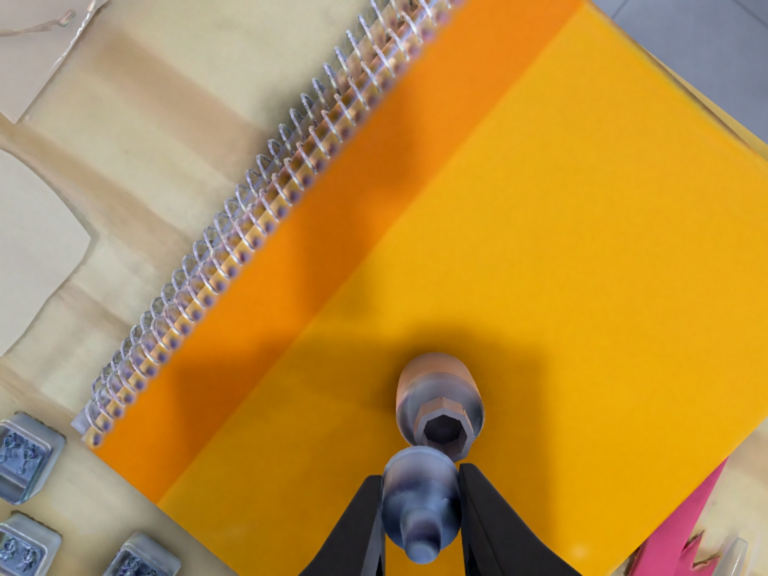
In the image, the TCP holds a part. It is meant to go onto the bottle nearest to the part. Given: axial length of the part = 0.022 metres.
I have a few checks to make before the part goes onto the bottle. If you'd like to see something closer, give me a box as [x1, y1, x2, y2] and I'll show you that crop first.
[310, 316, 570, 576]
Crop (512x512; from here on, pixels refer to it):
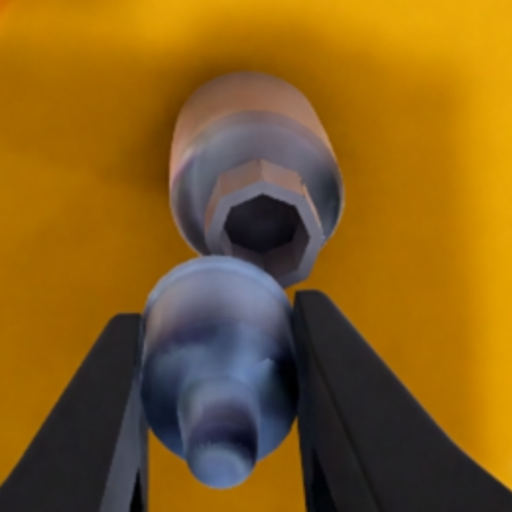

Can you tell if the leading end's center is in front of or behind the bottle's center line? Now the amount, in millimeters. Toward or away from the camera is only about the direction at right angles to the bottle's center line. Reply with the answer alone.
behind, 8.9 mm

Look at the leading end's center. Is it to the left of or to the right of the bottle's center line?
left

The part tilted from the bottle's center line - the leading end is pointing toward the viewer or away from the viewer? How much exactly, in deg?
toward, 5°

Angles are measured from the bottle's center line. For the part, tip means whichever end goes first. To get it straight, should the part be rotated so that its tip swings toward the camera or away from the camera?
Away from the camera

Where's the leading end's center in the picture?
(219, 327)

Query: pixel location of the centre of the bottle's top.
(264, 238)

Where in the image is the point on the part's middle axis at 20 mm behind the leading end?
(222, 449)

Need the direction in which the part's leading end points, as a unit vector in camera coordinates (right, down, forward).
[0.06, -0.16, 0.99]

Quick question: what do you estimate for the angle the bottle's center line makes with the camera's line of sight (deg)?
21°

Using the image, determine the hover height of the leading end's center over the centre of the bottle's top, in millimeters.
1.7 mm

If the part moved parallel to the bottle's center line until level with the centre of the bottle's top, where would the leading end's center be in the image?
(219, 320)

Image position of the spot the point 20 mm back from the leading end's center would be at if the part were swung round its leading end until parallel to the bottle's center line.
(222, 431)
